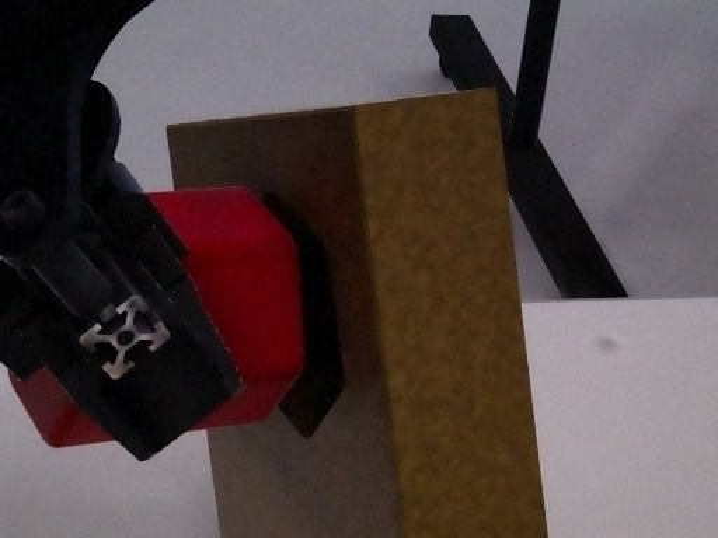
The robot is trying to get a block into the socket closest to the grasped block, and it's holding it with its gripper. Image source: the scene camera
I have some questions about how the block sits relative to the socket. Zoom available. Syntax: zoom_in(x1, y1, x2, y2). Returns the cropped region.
zoom_in(40, 98, 480, 538)
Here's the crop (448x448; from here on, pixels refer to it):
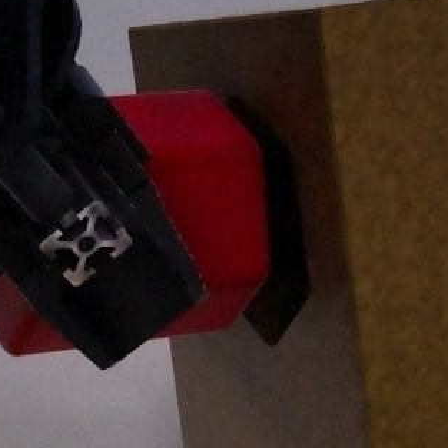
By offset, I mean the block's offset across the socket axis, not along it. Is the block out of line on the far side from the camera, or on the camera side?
On the camera side, 1.0 mm.
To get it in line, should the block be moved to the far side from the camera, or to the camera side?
To the far side from the camera, 1.0 mm.
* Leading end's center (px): [222, 208]
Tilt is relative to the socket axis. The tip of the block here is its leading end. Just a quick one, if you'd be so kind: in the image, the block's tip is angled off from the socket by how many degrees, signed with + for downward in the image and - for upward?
+4°
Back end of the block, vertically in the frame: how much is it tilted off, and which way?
4°, up
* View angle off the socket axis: 66°
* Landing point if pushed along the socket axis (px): [251, 203]
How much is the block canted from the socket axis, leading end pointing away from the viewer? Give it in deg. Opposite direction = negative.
2
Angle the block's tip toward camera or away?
toward
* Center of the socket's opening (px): [252, 220]
